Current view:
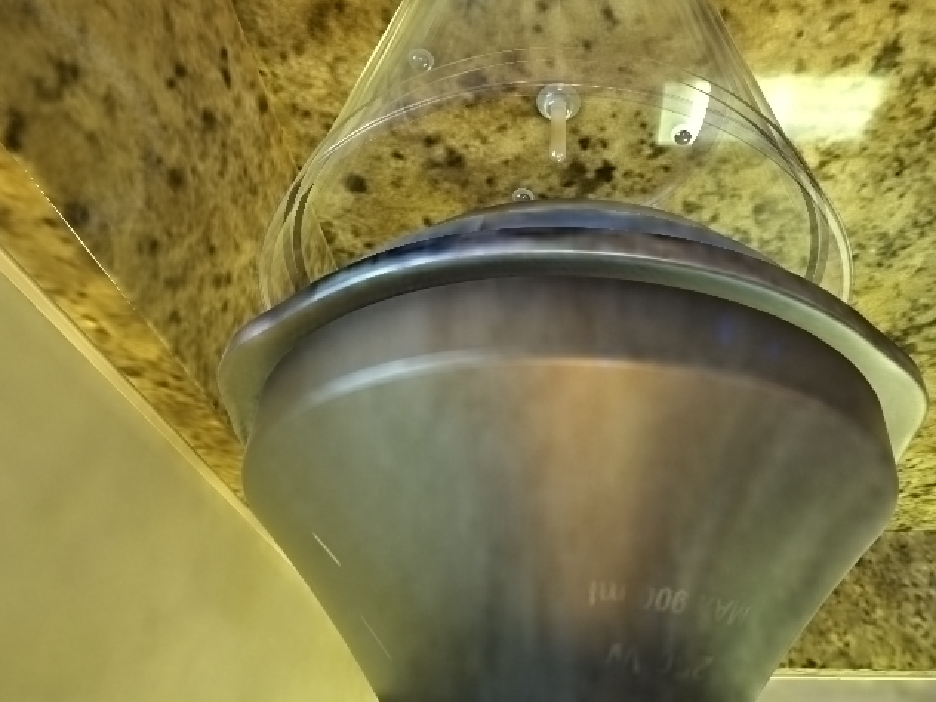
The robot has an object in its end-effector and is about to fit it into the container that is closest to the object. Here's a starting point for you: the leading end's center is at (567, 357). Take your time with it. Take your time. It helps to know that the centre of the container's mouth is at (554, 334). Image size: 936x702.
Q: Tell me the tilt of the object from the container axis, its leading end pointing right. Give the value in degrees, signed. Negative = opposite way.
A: 1.1
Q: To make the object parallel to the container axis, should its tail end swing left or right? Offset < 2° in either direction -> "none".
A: none
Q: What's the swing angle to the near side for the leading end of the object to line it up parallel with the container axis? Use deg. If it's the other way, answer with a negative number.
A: -0.2
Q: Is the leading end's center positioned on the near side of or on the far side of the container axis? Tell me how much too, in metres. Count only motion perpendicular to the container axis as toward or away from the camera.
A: far side, 0.0062 m
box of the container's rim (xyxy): [275, 95, 840, 457]
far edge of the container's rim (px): (556, 457)
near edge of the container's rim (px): (551, 94)
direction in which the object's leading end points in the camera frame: [0.03, -0.75, 0.66]
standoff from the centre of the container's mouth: 0.0024 m
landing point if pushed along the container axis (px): (567, 349)
